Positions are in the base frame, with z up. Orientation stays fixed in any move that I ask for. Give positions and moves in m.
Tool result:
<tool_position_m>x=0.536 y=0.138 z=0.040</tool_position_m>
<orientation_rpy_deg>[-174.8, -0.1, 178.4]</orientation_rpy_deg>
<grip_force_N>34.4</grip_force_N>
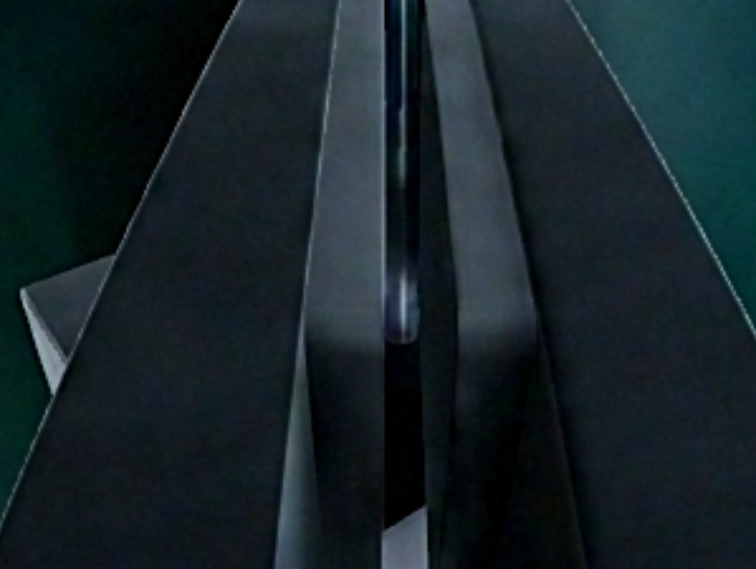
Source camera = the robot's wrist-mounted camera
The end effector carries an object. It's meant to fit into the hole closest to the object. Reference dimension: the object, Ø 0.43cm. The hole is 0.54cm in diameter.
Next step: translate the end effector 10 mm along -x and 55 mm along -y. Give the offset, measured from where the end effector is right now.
x=-0.010 y=-0.055 z=0.000
